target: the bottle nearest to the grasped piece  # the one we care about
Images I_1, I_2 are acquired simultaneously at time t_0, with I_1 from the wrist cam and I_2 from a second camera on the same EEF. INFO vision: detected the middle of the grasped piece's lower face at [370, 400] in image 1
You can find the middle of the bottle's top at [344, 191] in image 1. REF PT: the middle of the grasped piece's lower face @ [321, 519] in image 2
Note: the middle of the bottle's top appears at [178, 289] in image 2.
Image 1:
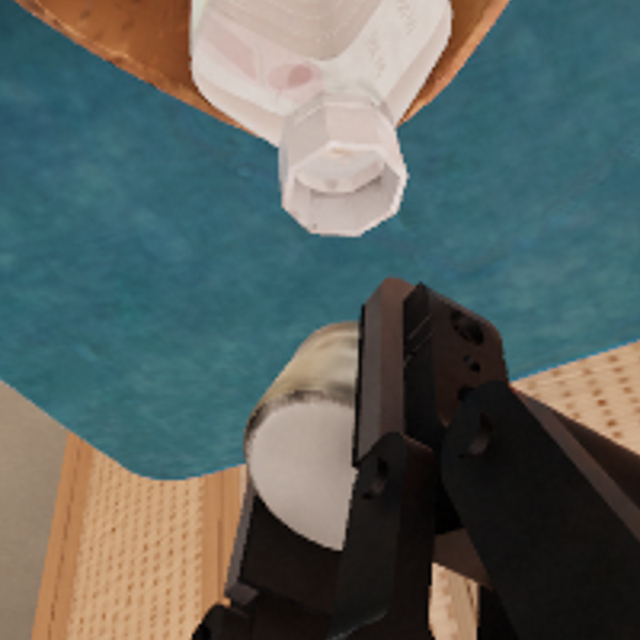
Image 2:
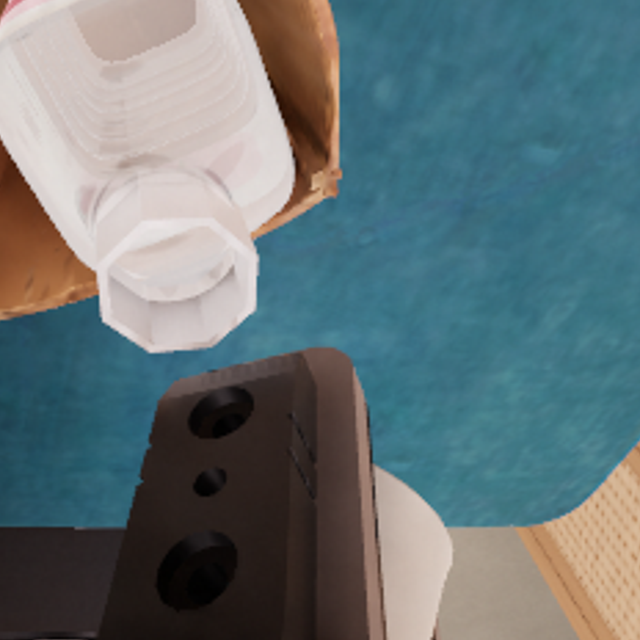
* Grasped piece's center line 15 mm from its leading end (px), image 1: [342, 451]
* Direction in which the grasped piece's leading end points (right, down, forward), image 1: [0.35, -0.34, 0.87]
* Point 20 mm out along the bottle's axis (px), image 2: [192, 370]
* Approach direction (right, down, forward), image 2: [-0.20, -0.59, 0.78]
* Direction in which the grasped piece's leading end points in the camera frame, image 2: [0.36, -0.66, 0.66]
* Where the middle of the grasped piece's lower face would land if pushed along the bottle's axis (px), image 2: [262, 332]
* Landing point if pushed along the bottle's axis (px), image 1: [343, 250]
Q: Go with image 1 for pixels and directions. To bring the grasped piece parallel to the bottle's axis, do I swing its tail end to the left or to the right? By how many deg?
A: 23.2 degrees right
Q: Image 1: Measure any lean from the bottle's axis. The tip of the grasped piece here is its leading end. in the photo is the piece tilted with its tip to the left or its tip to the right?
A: right
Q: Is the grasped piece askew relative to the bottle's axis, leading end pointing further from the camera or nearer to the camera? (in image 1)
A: Further
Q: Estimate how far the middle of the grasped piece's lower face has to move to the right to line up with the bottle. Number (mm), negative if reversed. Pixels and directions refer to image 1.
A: +2.4
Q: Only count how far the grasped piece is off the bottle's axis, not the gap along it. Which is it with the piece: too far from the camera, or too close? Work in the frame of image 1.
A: Too far from the camera, 16.8 mm.
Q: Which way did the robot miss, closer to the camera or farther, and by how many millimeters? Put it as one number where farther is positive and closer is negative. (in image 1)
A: +16.8 mm
